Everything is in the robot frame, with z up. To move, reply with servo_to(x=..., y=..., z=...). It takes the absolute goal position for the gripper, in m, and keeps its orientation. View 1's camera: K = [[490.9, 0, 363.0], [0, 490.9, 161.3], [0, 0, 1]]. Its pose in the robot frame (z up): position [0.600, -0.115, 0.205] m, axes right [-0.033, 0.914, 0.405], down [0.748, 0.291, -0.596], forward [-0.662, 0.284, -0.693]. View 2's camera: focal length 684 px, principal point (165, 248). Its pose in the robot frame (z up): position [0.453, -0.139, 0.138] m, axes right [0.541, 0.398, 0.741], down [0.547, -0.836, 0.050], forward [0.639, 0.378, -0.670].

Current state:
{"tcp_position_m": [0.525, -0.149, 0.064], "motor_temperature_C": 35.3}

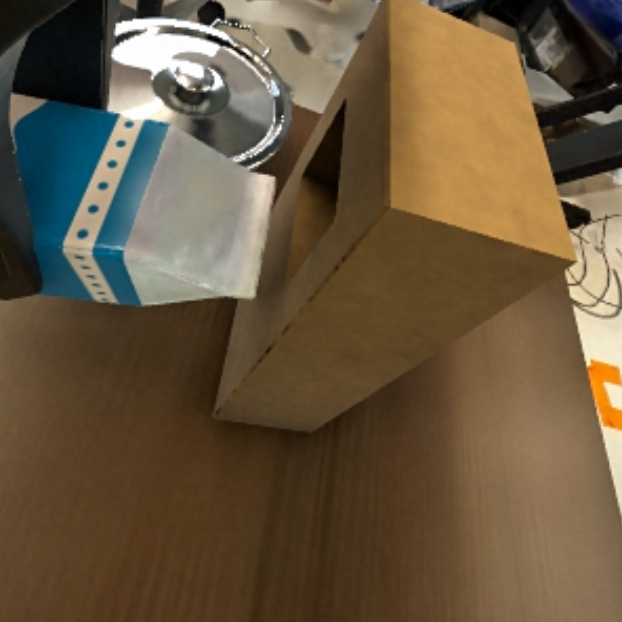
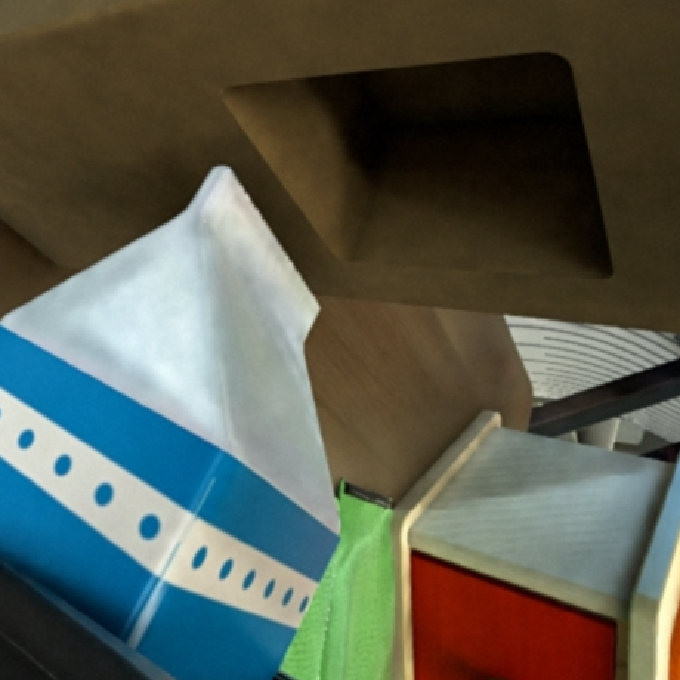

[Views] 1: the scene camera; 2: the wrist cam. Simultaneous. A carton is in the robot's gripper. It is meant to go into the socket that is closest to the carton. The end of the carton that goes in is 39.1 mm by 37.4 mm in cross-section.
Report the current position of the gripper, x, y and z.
[0.525, -0.149, 0.064]
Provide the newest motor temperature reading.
35.3 C
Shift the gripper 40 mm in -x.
servo_to(x=0.485, y=-0.149, z=0.064)
